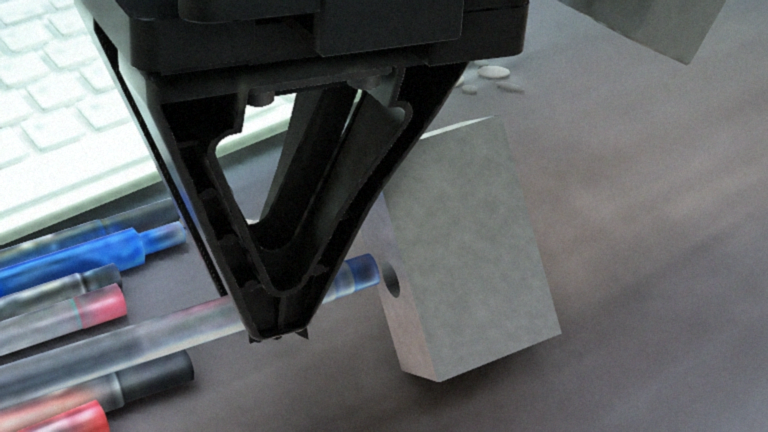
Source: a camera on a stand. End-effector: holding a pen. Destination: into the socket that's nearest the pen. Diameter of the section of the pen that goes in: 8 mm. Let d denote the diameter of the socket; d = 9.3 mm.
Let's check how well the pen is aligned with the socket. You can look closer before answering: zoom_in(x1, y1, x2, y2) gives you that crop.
zoom_in(320, 210, 440, 330)
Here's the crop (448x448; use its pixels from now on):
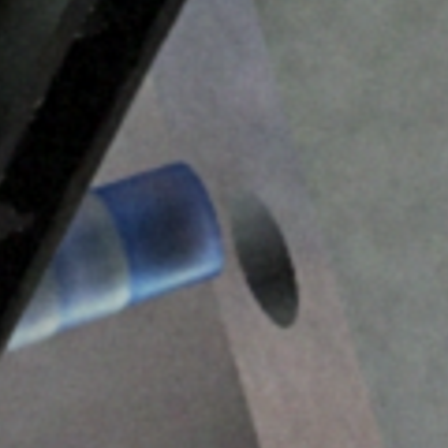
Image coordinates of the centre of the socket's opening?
(263, 257)
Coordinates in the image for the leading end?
(202, 217)
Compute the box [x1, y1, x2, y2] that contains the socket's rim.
[229, 185, 298, 328]
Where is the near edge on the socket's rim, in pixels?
(288, 249)
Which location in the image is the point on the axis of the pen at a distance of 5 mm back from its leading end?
(130, 240)
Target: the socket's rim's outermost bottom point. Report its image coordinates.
(288, 328)
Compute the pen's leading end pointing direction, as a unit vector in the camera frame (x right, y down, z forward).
[0.89, -0.27, 0.37]
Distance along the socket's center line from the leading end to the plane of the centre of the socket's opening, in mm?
3.1 mm
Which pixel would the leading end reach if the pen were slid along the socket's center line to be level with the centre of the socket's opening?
(246, 202)
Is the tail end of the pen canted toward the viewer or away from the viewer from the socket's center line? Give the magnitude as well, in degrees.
Toward, 1.3 degrees
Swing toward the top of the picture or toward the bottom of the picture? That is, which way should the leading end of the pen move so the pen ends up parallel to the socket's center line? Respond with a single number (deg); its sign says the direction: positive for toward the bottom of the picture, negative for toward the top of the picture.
-1.5
